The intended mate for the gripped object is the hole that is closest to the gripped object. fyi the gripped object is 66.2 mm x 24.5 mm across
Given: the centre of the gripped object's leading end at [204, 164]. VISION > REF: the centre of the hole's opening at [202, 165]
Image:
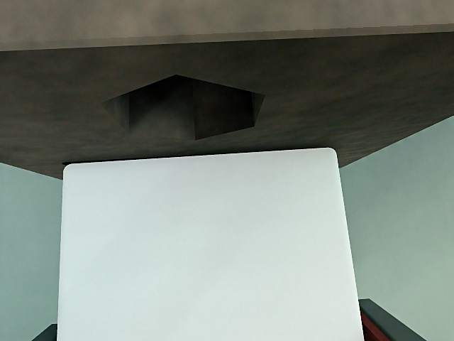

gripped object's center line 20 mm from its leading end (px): [208, 237]
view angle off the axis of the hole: 78.1°
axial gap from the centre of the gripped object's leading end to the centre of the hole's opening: 0.5 mm
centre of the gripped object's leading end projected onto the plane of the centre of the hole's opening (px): [204, 162]

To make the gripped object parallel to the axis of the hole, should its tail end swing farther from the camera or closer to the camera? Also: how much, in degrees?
0.5° farther

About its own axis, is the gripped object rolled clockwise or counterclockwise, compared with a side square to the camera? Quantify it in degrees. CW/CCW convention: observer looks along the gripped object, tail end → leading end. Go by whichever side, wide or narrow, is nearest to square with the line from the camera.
2.3° counterclockwise

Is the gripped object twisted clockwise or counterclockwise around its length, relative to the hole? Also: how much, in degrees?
0.0°

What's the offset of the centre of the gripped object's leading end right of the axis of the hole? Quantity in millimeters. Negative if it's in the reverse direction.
0.6
